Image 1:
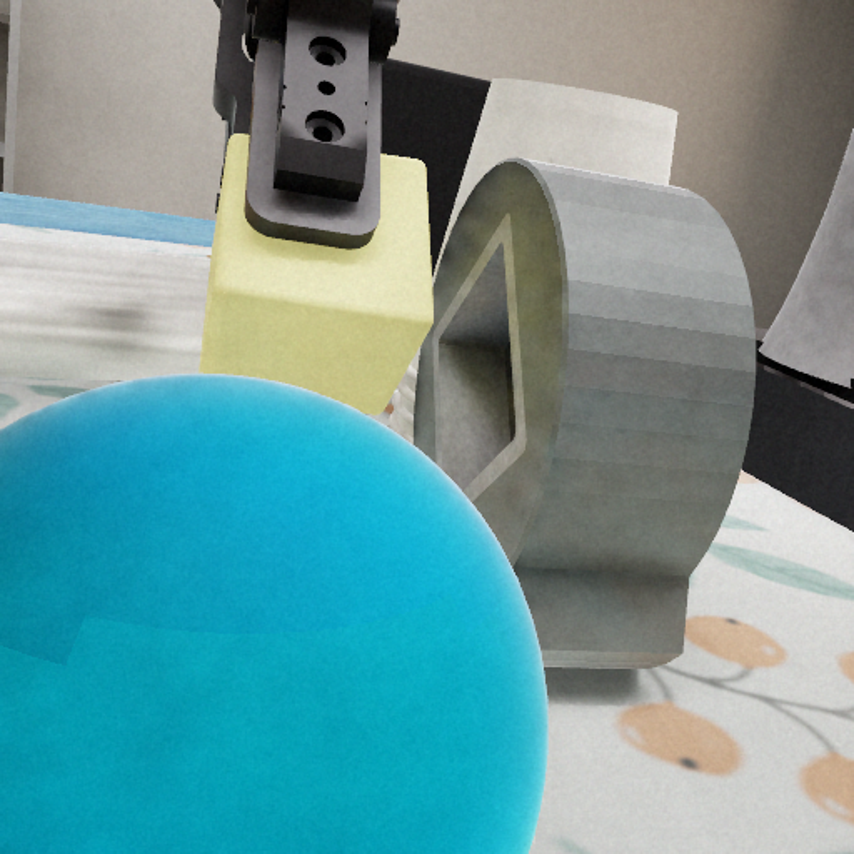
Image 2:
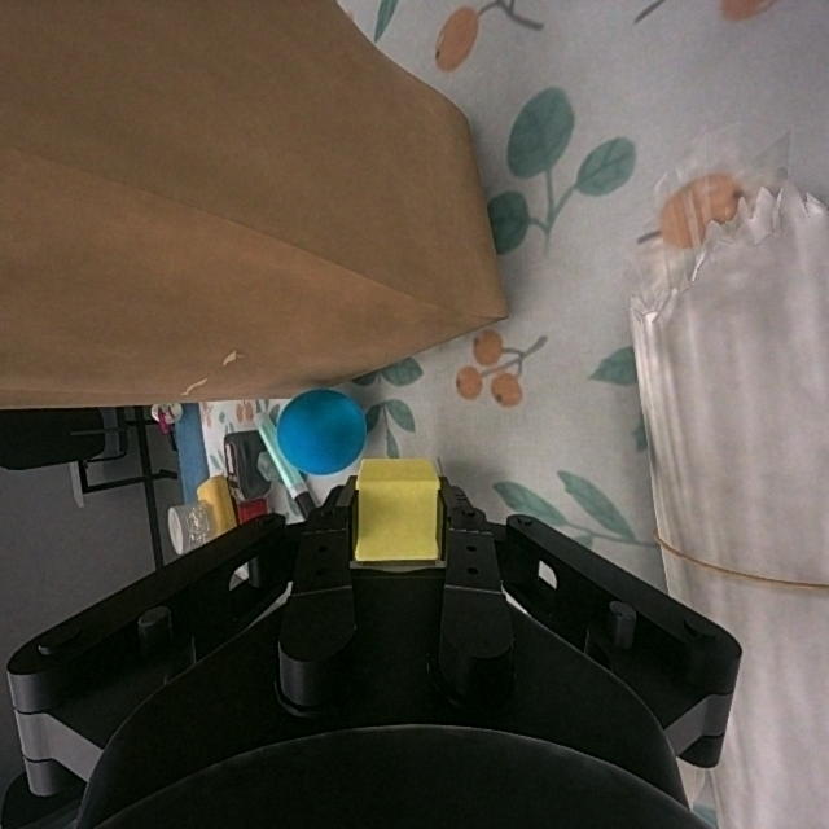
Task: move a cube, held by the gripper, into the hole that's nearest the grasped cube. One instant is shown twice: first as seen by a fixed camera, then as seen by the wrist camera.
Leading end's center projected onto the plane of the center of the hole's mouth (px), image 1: [468, 302]
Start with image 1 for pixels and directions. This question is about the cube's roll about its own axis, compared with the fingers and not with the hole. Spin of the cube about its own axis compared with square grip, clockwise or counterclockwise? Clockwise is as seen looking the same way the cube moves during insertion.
Counterclockwise
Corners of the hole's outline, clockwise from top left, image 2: [365, 527], [429, 527], [436, 566], [356, 566]
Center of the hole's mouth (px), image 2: [397, 544]
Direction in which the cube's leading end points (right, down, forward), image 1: [0.96, 0.09, 0.28]
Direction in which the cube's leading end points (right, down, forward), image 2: [-0.02, 0.99, 0.14]
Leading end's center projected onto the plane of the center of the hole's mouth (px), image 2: [395, 564]
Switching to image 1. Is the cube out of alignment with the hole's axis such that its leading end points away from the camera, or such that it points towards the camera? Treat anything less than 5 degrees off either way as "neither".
neither
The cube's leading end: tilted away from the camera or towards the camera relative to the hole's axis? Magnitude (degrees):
0 degrees
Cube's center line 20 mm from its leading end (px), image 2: [397, 500]
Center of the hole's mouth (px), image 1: [471, 381]
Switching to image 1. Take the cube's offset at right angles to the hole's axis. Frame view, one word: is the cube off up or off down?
up
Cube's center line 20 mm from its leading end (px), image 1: [300, 279]
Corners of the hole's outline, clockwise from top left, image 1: [503, 238], [516, 436], [443, 510], [438, 340]
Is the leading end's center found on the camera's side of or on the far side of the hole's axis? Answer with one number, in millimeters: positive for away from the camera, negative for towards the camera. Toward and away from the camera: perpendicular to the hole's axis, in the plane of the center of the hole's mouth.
8.2
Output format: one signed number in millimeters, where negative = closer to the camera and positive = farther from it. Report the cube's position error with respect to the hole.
8.2
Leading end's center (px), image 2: [396, 539]
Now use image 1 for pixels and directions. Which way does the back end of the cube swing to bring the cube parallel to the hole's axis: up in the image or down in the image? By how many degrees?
0 degrees
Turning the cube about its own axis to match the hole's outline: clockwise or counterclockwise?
Clockwise
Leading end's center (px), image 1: [404, 293]
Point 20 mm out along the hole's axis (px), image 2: [397, 510]
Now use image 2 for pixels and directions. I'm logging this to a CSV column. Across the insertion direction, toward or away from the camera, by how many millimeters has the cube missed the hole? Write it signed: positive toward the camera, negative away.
17.0
